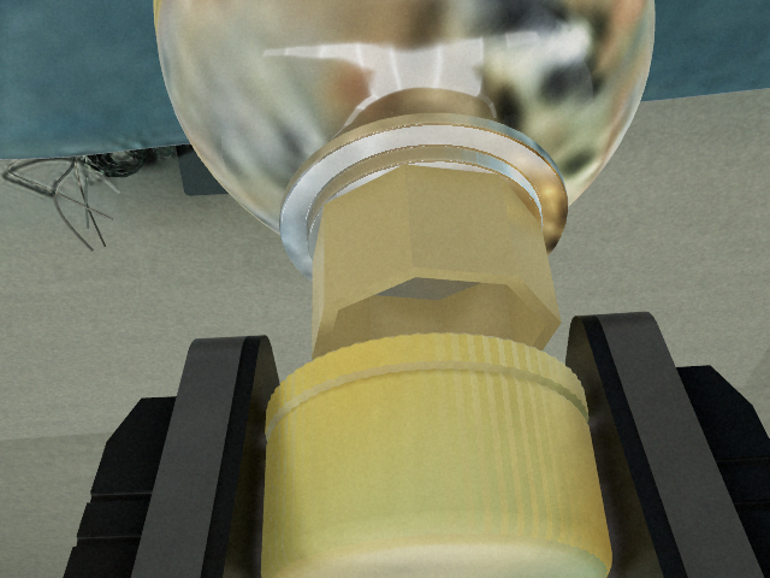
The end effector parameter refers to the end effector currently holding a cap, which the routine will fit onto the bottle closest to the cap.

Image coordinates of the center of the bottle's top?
(434, 341)

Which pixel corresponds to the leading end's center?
(425, 415)

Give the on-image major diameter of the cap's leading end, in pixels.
318 px

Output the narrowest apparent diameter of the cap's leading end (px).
144 px

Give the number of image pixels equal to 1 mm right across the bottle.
9.9

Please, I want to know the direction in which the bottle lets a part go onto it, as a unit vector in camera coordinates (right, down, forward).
[-0.04, -0.81, 0.58]

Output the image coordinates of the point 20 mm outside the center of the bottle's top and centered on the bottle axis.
(452, 538)

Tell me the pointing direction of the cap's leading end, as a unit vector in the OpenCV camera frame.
[-0.03, -0.81, 0.58]

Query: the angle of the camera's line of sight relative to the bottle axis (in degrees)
59°

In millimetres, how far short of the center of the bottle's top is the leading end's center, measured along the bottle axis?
7.2 mm

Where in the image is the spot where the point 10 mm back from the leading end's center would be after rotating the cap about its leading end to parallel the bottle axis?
(433, 515)

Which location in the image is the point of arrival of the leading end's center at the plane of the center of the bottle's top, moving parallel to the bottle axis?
(419, 351)

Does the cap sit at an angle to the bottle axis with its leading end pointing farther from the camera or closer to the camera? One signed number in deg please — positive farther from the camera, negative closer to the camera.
0

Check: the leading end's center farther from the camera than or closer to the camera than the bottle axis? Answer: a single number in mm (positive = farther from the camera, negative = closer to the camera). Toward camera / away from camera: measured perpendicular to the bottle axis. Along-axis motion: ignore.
1.8

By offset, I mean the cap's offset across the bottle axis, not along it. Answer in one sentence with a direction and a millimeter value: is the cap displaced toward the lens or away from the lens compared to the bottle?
It is displaced 1.8 mm away from the lens.

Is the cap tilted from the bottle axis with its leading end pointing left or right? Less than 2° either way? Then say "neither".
neither
